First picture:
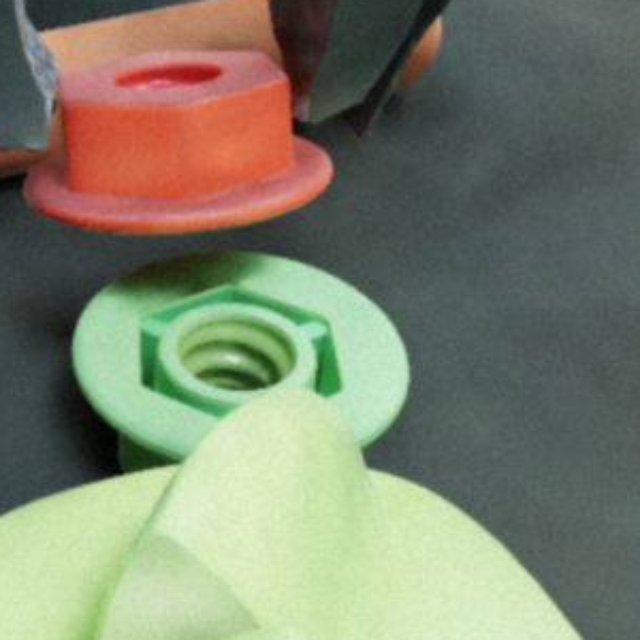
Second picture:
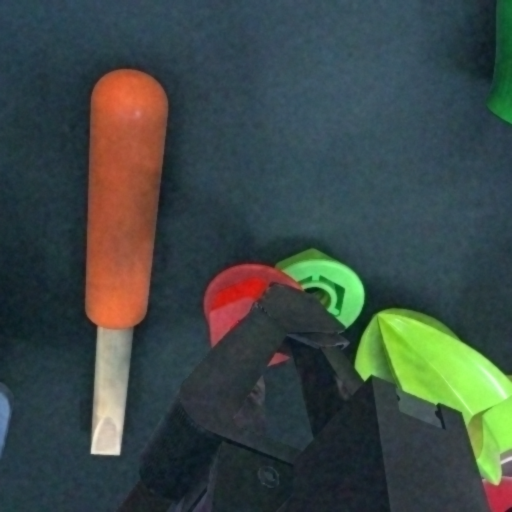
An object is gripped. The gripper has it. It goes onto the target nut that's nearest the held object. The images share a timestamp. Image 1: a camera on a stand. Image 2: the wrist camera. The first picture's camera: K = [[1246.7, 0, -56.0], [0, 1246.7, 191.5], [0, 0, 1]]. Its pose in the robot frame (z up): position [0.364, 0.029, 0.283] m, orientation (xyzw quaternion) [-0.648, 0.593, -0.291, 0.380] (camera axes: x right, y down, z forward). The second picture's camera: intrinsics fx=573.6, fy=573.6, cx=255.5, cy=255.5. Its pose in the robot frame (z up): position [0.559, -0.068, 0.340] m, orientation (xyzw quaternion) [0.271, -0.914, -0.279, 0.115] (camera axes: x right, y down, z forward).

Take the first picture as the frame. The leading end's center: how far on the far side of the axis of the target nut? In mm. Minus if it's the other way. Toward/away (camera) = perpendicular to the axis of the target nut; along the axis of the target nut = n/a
17.6
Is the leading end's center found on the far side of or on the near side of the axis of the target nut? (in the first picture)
far side
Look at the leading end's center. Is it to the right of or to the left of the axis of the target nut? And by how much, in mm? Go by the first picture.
left, 7.5 mm
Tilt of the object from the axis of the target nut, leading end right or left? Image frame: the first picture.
right
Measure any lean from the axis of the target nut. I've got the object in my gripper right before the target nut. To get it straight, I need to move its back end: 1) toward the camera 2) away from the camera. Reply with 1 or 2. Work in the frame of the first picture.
1
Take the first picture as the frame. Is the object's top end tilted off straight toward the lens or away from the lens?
Away from the lens, 14.9 degrees.
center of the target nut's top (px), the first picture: (236, 342)
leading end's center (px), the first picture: (174, 185)
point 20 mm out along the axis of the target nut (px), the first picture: (247, 183)
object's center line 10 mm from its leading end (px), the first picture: (168, 101)
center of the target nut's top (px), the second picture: (312, 304)
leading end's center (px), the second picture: (258, 310)
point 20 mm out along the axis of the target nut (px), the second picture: (322, 346)
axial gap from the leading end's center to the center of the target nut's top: 7.9 mm
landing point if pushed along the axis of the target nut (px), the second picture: (256, 294)
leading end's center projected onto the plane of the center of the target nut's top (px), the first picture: (173, 242)
